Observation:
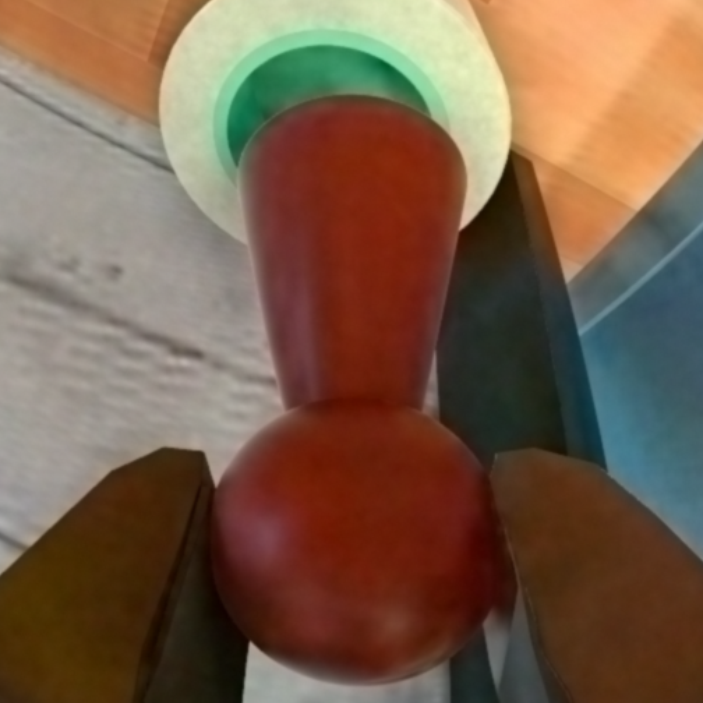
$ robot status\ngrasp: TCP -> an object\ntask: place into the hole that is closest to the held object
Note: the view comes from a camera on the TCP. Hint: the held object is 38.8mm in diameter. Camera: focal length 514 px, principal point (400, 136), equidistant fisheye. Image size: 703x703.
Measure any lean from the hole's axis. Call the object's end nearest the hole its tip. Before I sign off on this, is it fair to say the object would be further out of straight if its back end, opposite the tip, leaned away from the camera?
Yes

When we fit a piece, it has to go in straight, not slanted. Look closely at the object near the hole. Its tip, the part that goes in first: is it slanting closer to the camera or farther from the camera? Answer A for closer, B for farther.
A

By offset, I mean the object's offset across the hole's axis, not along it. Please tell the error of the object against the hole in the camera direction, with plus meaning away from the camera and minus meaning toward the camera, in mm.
-1 mm

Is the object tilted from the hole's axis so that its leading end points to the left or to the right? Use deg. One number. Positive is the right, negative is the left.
-4.4

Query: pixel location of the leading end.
(352, 188)

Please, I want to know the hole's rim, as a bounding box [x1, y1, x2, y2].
[227, 44, 435, 224]

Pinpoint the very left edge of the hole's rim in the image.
(226, 127)

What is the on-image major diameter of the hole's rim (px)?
210

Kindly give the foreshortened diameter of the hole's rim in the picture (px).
178

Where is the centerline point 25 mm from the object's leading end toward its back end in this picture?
(351, 313)

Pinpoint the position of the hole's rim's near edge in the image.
(344, 46)

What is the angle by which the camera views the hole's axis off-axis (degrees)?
33.0

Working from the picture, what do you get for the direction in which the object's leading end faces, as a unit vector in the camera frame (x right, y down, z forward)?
[-0.06, -0.60, 0.79]

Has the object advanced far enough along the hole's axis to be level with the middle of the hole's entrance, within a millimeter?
No

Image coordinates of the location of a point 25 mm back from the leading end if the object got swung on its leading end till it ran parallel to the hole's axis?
(339, 302)

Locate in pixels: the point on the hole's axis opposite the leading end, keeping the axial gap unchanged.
(319, 190)

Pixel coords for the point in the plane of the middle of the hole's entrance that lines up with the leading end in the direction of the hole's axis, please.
(357, 142)
